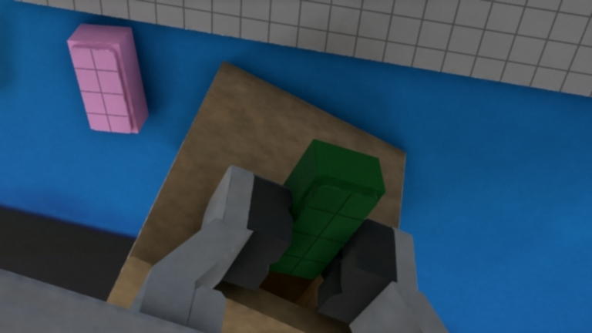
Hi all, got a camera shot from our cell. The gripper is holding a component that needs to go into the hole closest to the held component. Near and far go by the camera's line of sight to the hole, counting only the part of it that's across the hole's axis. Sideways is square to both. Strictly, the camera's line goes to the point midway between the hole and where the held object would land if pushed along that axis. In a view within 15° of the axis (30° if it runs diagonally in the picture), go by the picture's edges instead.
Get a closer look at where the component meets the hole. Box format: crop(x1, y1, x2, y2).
crop(160, 73, 420, 333)
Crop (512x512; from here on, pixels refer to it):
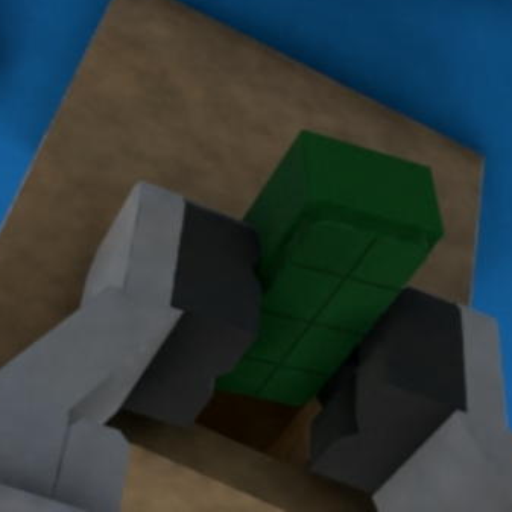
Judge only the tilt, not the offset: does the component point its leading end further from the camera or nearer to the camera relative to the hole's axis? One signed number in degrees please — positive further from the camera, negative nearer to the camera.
-2
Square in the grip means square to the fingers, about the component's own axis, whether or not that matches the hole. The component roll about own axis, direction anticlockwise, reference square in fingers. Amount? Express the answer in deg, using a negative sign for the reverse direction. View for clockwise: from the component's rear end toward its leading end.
+8
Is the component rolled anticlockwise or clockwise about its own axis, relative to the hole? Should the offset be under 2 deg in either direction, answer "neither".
anticlockwise
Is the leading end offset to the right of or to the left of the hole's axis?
left
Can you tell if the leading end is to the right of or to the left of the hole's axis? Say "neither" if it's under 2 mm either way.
left
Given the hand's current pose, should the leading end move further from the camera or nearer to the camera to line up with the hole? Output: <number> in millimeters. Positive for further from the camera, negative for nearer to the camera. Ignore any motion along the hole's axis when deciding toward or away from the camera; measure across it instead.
-0.7
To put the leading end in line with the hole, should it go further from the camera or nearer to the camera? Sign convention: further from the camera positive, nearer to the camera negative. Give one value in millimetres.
-0.7
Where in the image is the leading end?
(245, 363)
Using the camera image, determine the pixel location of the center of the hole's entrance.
(248, 392)
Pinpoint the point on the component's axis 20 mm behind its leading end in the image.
(323, 258)
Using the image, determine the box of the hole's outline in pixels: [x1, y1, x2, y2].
[161, 314, 327, 474]
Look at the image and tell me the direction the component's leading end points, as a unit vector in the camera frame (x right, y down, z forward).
[-0.43, 0.65, 0.63]
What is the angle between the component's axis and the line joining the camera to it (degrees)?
45
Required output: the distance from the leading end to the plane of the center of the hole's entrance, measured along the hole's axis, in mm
3.0
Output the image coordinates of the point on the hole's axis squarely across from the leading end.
(259, 379)
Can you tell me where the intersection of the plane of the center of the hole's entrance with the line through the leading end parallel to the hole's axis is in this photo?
(235, 376)
